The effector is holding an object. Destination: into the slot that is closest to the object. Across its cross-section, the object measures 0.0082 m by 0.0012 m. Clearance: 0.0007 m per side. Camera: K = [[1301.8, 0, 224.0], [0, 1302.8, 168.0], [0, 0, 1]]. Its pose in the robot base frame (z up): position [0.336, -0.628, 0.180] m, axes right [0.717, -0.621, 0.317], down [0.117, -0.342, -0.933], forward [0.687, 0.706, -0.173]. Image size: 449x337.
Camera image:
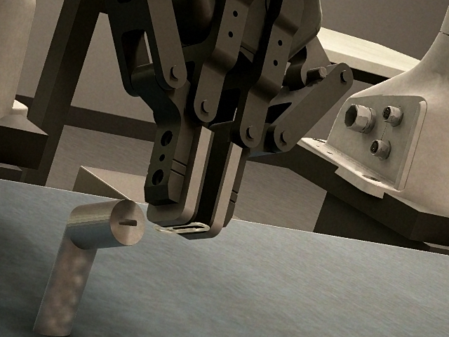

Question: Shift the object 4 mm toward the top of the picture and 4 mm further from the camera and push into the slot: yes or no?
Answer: No. That move goes the wrong way. Turn the object 15° anticlockwise, as seen from its rear end. Move the object 4 mm toward the top of the picture and 4 mm nearer to the camera. Then slide it straight in.
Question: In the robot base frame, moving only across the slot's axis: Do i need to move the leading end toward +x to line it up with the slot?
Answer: no
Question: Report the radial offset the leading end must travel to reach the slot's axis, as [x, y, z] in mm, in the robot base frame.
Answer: [-5.0, 1.5, 3.1]
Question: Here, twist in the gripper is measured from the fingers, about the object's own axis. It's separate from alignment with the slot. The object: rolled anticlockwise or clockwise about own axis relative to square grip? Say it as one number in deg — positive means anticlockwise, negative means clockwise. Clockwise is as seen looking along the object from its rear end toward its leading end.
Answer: 1
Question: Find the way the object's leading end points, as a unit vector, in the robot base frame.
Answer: [0.02, 0.90, -0.43]
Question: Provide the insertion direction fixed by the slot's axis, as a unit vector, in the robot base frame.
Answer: [0.00, 0.90, -0.44]
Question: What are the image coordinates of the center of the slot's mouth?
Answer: (127, 222)
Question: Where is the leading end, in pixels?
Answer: (156, 230)
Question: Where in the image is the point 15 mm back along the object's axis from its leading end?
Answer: (181, 227)
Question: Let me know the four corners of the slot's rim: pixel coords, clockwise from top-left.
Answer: (118, 218), (137, 220), (137, 226), (118, 224)
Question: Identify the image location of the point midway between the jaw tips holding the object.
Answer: (186, 210)
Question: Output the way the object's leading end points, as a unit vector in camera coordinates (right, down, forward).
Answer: [-0.69, 0.09, 0.72]
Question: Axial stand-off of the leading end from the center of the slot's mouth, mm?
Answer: 12 mm
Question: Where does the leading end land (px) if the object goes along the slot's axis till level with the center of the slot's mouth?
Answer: (137, 232)
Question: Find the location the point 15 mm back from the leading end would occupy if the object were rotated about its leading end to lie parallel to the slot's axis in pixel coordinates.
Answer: (182, 227)
